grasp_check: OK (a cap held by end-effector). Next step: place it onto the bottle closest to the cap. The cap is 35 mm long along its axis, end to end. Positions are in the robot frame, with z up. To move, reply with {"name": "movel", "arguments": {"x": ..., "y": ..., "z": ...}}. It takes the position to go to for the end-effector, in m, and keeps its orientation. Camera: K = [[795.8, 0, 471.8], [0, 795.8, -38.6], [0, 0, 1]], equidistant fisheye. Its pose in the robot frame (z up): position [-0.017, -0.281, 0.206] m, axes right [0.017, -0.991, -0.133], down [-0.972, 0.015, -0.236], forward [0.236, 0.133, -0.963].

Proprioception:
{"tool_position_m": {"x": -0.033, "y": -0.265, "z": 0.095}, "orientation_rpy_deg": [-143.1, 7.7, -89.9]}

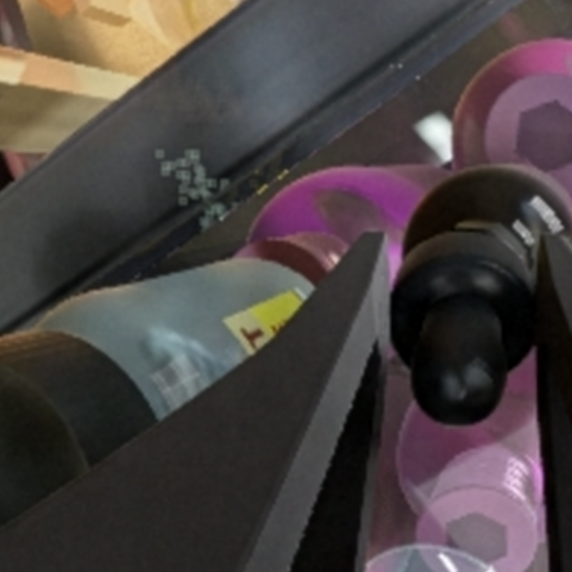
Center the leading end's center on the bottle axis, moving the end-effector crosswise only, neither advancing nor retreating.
{"name": "movel", "arguments": {"x": -0.031, "y": -0.265, "z": 0.095}}
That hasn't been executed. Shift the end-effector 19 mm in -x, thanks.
{"name": "movel", "arguments": {"x": -0.052, "y": -0.265, "z": 0.095}}
